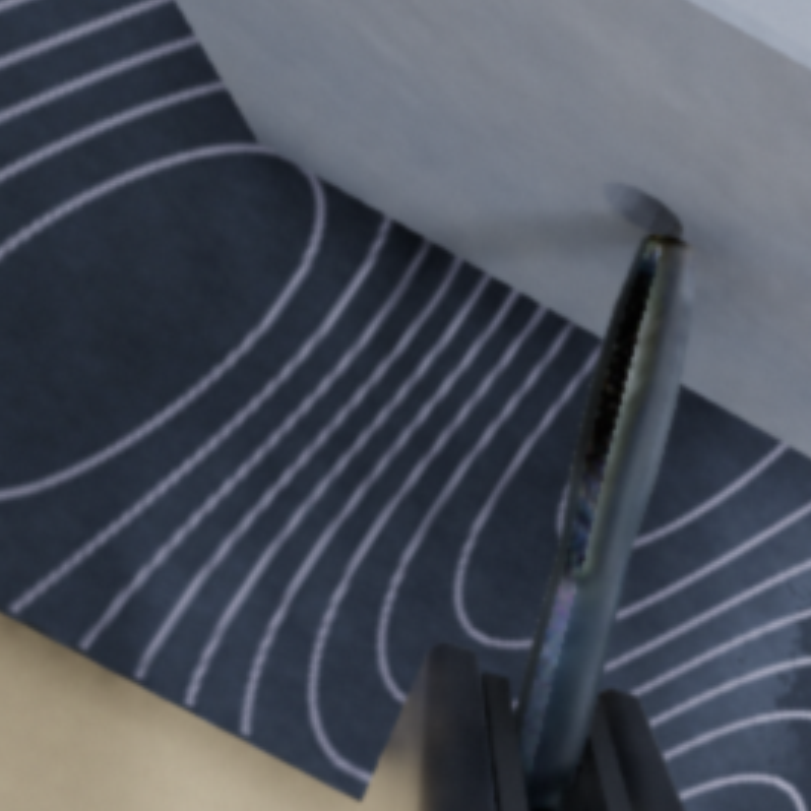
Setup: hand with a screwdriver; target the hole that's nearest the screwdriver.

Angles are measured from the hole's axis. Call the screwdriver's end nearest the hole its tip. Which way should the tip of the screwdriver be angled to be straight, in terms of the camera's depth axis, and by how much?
Toward the camera, 4°
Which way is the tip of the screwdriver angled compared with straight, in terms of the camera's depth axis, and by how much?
Away from the camera, 4°
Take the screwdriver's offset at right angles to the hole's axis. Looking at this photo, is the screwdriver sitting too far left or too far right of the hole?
It's sitting too far right.
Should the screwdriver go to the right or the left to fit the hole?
It should go to the left.
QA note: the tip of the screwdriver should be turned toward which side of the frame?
Right
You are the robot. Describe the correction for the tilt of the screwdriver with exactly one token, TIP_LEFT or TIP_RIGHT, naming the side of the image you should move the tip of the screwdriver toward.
TIP_RIGHT
